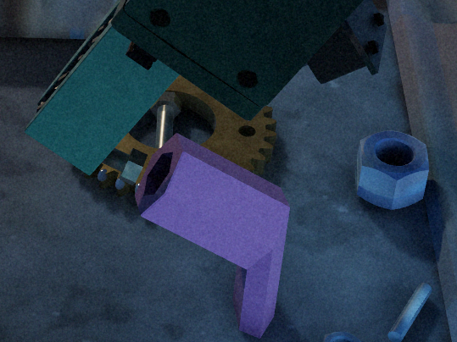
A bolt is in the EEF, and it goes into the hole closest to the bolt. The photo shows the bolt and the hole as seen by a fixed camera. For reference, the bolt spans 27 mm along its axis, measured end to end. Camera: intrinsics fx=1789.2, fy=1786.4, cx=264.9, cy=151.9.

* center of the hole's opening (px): (158, 173)
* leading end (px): (140, 170)
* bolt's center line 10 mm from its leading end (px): (111, 156)
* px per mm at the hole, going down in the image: 3.2
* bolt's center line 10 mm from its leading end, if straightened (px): (113, 156)
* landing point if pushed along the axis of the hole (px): (153, 177)
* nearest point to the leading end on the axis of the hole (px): (144, 166)
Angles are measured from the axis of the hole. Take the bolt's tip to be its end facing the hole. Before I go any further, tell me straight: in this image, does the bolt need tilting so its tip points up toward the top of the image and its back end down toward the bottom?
No
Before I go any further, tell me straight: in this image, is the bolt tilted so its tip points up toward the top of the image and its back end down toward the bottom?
Yes
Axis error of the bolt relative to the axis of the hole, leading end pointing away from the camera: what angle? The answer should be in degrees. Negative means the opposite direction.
-15
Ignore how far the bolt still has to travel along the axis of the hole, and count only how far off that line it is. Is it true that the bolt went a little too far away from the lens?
Yes
